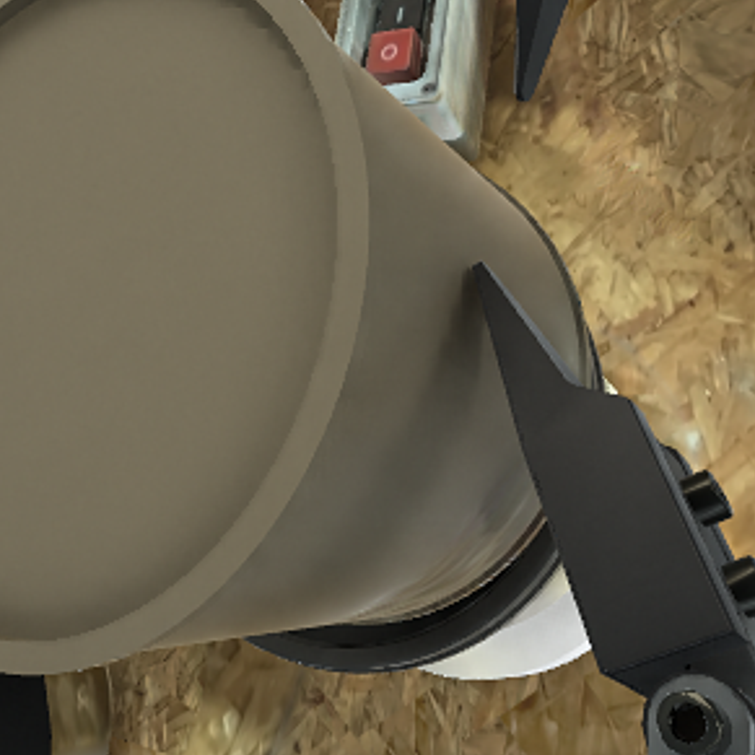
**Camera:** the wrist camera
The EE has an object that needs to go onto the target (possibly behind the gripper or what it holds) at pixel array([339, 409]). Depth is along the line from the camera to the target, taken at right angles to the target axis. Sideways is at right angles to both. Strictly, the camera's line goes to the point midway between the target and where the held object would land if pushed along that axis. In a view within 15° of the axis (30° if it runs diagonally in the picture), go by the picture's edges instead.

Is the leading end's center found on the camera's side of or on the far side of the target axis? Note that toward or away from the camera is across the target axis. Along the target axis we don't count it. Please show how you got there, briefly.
Leading end at (347,376), target at (339,409)
Gap along the axis ≈ 17.9 mm
Pushed straight on, it lands at (376,395)
Its miss has a component of 24.1 px towards the camera
Scale that way ≈ 3.75 px/mm
Offset = 24.1 / 3.75 = 6.4 mm
Answer: camera's side
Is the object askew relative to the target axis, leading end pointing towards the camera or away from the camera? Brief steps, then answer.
If it were straight, the object would be seen about 27° from end-on
It's seen about 29° from end-on
Its back end leans 29 - 27 = 2° away from the camera, so its leading end points towards the camera
Answer: towards
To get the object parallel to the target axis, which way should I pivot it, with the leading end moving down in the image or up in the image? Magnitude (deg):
down, 7 deg
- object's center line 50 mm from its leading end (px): (217,336)
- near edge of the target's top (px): (541,531)
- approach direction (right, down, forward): [0.48, 0.30, 0.83]
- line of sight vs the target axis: 26 deg
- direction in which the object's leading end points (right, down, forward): [0.56, 0.20, 0.80]
